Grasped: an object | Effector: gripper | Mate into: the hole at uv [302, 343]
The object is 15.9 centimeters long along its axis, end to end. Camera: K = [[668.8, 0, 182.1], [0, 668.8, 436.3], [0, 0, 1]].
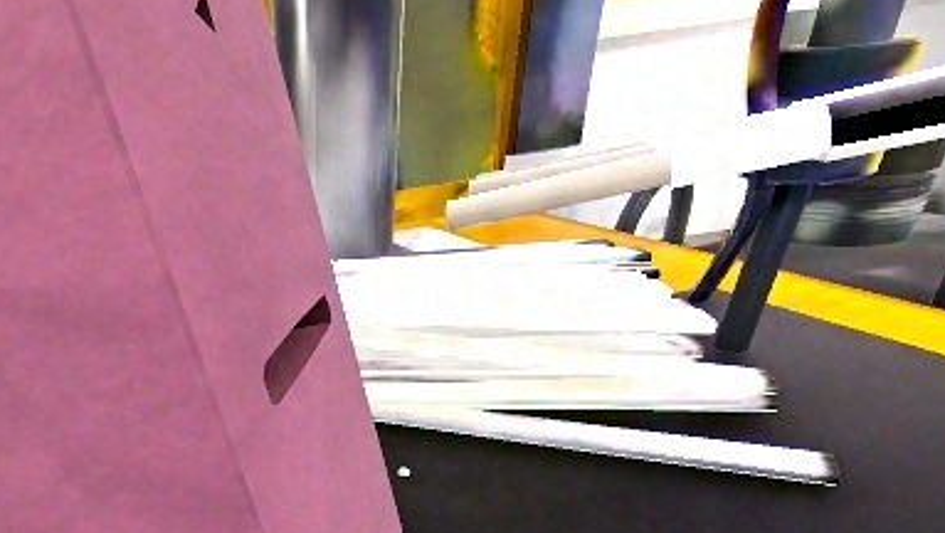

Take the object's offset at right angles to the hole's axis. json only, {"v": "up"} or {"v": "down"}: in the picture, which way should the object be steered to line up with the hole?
{"v": "down"}

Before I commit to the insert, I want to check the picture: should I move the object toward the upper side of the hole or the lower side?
Move it toward the lower side in the picture.

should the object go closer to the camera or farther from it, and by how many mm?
farther from the camera, 13.0 mm

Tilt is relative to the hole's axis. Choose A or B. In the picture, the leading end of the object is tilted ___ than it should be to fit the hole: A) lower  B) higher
B

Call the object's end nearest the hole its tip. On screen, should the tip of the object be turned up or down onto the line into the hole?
down

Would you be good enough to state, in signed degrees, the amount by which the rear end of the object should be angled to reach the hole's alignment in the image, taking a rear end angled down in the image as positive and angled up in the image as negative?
-2°
